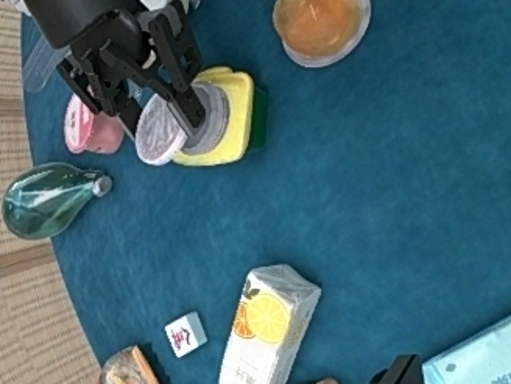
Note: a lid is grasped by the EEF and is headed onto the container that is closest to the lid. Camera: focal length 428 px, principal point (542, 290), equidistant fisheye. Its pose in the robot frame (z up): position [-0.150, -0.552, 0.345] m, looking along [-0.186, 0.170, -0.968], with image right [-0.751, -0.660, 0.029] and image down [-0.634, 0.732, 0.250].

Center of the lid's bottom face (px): (166, 126)
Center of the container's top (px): (189, 117)
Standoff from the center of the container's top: 16.0 mm
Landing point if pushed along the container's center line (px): (179, 127)
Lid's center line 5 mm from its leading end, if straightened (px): (162, 126)
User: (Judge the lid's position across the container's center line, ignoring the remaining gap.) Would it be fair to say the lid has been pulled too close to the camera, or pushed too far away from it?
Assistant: pushed
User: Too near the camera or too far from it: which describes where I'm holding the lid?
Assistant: Too far from it.
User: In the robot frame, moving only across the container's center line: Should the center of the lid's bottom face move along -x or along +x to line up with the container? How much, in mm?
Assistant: -x, 4.4 mm
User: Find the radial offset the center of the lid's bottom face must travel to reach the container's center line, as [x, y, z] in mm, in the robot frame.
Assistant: [-4.4, -12.4, 0.0]
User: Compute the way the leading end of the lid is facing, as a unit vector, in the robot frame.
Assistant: [-0.12, 0.18, -0.98]
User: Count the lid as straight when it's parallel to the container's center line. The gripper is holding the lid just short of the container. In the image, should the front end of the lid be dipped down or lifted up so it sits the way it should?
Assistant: up
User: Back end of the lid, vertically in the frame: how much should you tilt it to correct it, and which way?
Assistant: 12°, down
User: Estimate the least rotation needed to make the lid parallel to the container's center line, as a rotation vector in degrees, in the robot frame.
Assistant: [-10, -7, 0]
